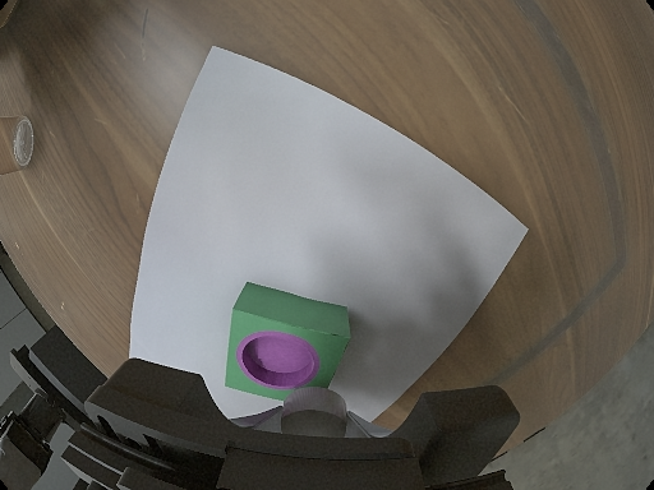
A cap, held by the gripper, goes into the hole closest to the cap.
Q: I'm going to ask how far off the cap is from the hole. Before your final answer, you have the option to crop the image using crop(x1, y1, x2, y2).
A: crop(170, 270, 390, 490)
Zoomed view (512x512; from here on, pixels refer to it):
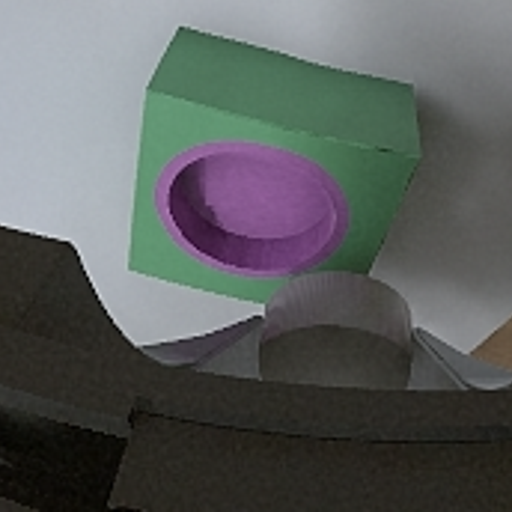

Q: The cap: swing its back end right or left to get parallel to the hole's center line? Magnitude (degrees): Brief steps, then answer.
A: Leading end at (341, 320)
10 mm back along its center line: (339, 349)
If it were straight, that would be at (340, 352)
The difference has a component of 1.4 px left
At about 4.16 px/mm, that's 1.4 / 4.16 = 0.3 mm
Its back end leans asin(0.3 / 10) = 2° that way, so its leading end points right
Final answer: right, 2°

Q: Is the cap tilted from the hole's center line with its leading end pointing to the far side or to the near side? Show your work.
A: If it were straight, the cap would be seen about 54° from end-on
It's seen about 49° from end-on
Its back end leans 54 - 49 = 5° to the near side, so its leading end points to the far side
Final answer: far side

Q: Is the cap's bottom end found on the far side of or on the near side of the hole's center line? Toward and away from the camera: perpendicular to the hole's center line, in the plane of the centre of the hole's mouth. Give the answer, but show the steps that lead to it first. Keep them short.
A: Leading end at (341, 320), hole at (250, 215)
Gap along the axis ≈ 9.2 mm
Pushed straight in, it lands at (342, 293)
Its miss has a component of 67.1 px to the far side
Scale that way ≈ 2.55 px/mm
Offset = 67.1 / 2.55 = 26.3 mm
Final answer: far side

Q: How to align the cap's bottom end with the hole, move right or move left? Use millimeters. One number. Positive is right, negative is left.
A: -24.5

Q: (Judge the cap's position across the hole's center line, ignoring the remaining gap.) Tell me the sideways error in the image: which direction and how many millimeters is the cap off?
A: Right, 24.5 mm
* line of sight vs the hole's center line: 46°
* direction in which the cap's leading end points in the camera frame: [0.01, -0.26, 0.96]
